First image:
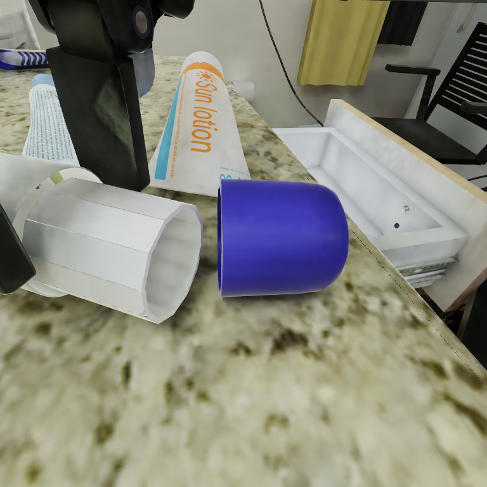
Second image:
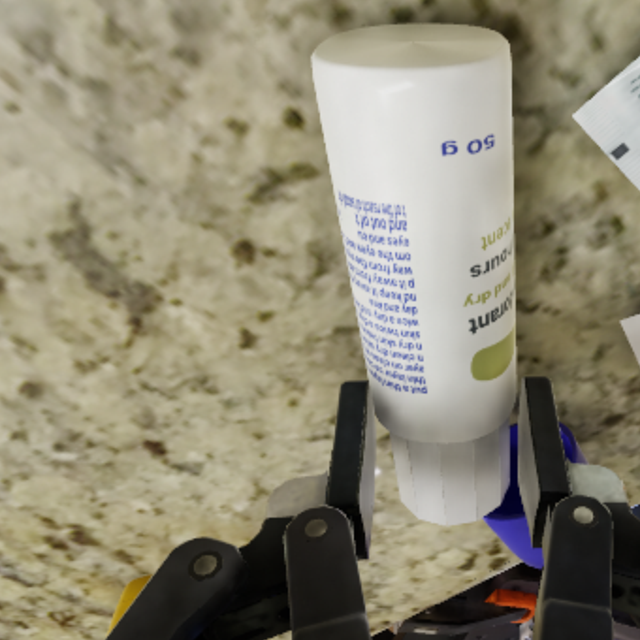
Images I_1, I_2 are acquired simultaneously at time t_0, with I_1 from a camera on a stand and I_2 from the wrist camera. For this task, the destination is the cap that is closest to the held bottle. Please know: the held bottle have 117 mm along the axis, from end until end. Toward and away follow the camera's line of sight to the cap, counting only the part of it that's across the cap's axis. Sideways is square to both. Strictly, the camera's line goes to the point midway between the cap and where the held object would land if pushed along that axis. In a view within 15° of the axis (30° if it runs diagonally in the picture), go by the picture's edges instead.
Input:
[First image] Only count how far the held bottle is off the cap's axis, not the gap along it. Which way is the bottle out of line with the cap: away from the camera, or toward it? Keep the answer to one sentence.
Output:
It is out of line toward the camera.
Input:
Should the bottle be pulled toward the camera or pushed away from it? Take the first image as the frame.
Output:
pushed
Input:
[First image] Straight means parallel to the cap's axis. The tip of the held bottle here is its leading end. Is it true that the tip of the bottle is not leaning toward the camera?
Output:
No
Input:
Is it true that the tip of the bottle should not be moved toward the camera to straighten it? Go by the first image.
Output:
Yes
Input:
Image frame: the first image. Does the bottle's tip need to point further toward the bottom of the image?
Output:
No
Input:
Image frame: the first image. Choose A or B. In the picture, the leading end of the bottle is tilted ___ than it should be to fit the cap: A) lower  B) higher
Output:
A
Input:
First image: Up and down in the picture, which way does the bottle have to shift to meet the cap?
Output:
Up
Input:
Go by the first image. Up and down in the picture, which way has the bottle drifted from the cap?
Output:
Down
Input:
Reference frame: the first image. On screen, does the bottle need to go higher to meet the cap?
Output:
Yes
